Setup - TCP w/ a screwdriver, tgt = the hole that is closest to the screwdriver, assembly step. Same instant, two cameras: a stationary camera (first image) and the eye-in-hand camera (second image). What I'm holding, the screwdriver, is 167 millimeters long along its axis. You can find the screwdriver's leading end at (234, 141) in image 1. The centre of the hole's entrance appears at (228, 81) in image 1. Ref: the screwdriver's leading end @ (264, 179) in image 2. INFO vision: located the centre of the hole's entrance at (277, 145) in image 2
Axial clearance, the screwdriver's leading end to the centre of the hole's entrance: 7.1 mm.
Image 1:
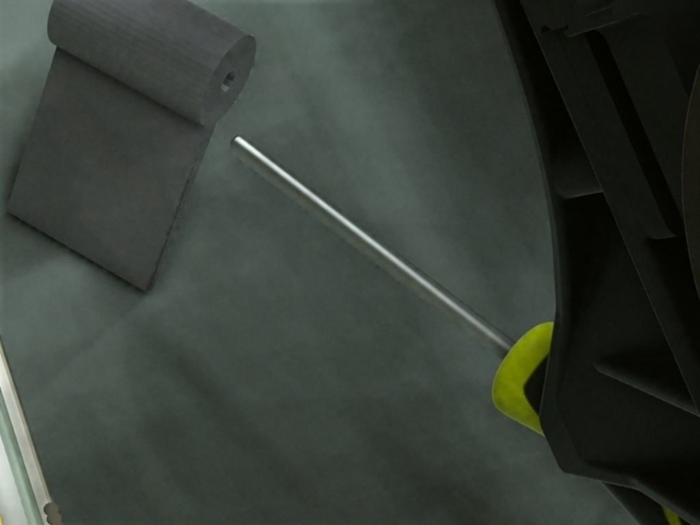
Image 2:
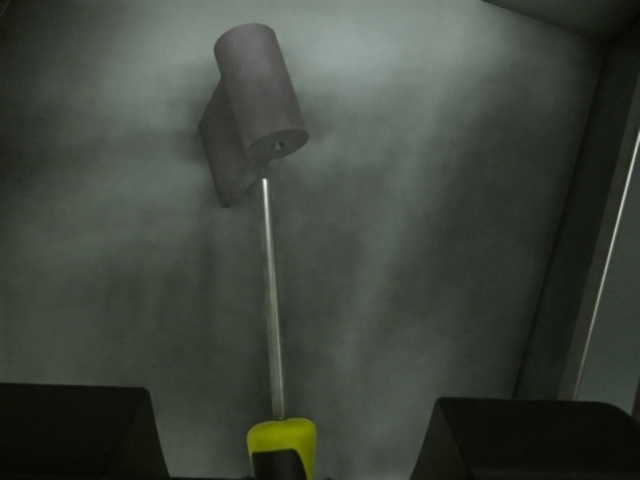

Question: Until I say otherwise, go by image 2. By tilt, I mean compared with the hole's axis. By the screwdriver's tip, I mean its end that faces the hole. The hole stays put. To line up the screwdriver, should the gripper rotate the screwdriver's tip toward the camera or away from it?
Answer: Rotate the tip 4° toward the camera.

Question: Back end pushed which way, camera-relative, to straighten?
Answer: Away from the camera.

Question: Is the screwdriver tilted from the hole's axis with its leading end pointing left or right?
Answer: Right

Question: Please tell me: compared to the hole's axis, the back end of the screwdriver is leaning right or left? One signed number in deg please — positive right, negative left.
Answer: -12

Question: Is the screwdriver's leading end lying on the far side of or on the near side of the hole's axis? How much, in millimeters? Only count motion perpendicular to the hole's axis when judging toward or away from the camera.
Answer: Far side, 7 mm

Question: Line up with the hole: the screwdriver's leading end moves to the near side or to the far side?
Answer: Near side

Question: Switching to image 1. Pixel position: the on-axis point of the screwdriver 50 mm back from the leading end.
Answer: (409, 274)

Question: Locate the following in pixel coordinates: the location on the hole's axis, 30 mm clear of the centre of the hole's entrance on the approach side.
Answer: (347, 146)

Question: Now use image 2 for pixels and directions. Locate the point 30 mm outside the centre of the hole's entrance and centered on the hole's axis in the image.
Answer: (304, 229)

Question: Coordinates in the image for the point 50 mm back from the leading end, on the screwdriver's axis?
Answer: (275, 325)

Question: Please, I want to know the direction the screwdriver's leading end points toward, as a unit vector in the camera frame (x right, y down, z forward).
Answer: [-0.10, -0.96, 0.28]

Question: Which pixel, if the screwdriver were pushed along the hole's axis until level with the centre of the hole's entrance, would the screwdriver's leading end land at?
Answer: (258, 160)

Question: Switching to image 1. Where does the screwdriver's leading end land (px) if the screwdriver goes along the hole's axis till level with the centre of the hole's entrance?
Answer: (206, 126)

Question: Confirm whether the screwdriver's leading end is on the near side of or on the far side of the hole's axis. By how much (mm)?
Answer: Far side, 2 mm

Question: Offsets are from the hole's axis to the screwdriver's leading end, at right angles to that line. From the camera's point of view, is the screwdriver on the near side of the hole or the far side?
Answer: The far side.
